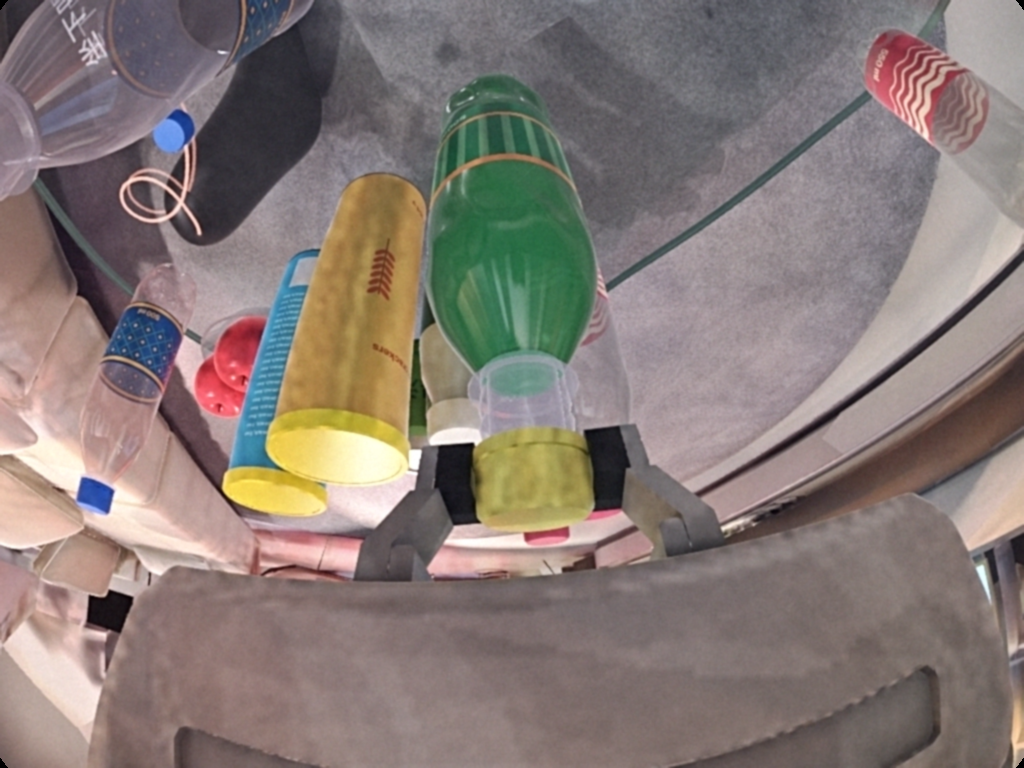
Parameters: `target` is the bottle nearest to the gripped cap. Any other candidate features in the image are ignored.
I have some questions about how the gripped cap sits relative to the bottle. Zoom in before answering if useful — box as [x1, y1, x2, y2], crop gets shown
[450, 380, 620, 550]
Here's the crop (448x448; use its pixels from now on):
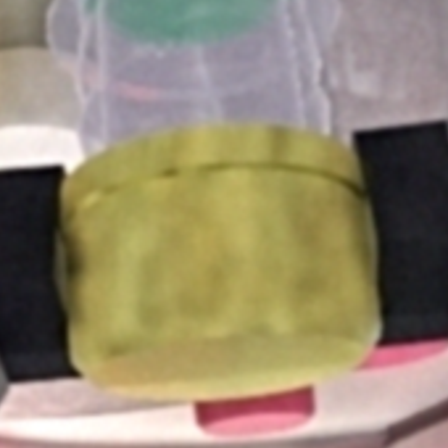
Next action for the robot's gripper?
It's lined up and straight, so slide it straight on.
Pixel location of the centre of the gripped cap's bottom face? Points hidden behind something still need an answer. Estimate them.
[211, 188]
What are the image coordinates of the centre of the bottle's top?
[208, 169]
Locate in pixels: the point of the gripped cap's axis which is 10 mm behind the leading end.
[220, 280]
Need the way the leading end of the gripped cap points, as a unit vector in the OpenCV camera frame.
[-0.07, -0.85, 0.52]
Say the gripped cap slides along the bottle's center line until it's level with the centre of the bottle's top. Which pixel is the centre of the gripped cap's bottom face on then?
[209, 163]
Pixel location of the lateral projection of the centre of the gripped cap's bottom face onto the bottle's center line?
[210, 194]
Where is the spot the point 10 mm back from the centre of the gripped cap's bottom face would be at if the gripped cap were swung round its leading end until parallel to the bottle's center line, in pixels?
[220, 279]
